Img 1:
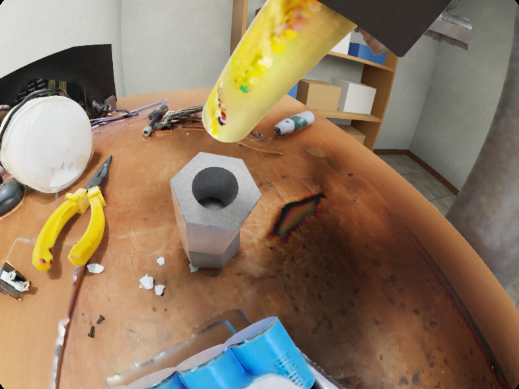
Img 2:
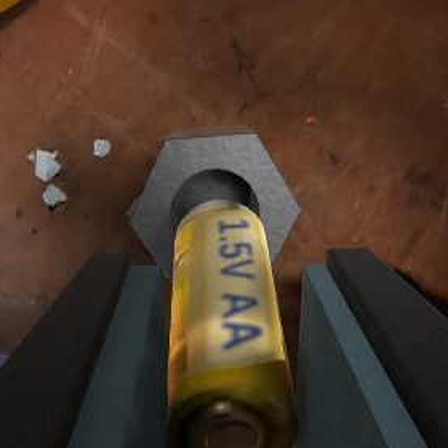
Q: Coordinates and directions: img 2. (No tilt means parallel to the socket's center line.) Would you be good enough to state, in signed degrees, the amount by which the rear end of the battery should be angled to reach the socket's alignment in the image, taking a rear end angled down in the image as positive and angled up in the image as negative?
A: -16°

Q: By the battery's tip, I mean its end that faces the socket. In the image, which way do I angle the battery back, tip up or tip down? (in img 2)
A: Tip down

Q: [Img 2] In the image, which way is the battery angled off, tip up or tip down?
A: Tip up

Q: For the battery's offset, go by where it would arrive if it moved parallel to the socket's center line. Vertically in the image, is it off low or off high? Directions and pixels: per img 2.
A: High

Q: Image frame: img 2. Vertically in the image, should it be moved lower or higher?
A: Lower
